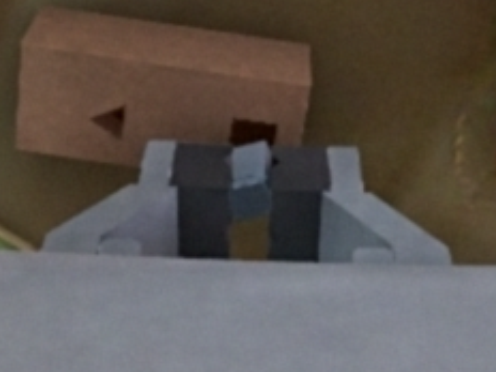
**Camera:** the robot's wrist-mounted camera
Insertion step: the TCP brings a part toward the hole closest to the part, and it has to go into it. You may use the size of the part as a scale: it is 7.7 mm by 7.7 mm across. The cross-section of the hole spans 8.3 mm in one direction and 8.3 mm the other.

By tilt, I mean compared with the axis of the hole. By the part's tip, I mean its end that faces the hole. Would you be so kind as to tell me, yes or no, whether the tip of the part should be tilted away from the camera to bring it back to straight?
Yes

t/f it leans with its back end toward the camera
false

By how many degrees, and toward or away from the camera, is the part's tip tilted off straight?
8 degrees, toward the camera.

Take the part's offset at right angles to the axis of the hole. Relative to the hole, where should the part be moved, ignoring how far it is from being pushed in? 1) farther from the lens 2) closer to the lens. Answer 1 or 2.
2

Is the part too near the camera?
No

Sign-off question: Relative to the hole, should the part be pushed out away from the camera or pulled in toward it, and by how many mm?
In toward the camera, 2.3 mm

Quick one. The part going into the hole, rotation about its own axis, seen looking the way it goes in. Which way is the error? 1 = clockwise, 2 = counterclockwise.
2

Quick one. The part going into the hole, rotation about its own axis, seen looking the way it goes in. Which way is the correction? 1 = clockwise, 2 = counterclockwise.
1

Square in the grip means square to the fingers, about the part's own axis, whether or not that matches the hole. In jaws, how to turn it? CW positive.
+19°

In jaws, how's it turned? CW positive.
-19°
